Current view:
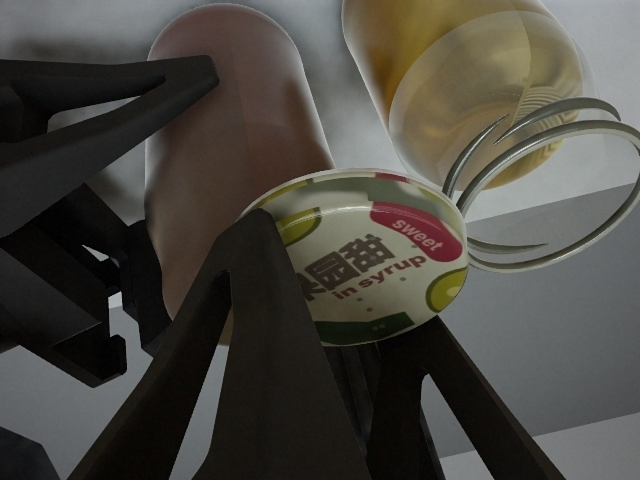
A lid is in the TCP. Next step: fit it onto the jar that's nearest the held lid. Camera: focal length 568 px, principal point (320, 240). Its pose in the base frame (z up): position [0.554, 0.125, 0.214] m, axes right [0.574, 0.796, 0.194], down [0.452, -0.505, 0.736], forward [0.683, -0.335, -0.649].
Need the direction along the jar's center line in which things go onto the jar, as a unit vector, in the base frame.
[0.00, 0.00, -1.00]

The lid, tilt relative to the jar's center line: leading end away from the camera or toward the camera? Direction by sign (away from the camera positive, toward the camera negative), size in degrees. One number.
0

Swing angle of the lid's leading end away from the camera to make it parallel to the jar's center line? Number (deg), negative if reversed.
0

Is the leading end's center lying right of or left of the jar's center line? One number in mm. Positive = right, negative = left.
24

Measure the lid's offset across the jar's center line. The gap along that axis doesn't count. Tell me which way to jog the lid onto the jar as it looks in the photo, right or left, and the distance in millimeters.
Left, 24 millimeters

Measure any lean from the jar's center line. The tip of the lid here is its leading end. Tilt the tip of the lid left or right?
Left

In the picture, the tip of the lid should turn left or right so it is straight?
left

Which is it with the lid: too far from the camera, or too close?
Too close to the camera, 22 mm.

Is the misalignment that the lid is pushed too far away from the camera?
No

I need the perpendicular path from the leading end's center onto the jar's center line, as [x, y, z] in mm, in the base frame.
[7.5, -32.0, 0.0]

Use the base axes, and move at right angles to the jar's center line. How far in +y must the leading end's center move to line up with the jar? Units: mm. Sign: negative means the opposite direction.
-32

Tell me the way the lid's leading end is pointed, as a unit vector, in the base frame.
[0.05, 0.11, -0.99]
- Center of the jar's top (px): (261, 302)
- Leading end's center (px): (345, 254)
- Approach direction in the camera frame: [-0.19, -0.74, 0.65]
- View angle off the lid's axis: 52°
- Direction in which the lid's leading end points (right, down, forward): [-0.08, -0.76, 0.64]
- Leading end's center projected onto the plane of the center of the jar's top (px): (338, 232)
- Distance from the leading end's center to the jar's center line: 33 mm
